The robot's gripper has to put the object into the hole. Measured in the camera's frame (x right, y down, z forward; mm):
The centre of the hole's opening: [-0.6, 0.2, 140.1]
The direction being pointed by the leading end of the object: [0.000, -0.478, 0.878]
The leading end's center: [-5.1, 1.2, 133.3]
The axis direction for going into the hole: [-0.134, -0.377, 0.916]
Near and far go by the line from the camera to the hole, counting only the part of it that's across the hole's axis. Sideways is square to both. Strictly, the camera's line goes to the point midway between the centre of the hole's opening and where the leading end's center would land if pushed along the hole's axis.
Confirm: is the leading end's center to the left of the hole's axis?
yes
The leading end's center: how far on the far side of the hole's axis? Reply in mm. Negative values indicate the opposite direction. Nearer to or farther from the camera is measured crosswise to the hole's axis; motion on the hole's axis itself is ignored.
-3
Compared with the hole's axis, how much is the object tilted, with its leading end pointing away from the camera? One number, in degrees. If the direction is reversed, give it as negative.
-4
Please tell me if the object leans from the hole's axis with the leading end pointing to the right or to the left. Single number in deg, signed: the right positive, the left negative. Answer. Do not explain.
9
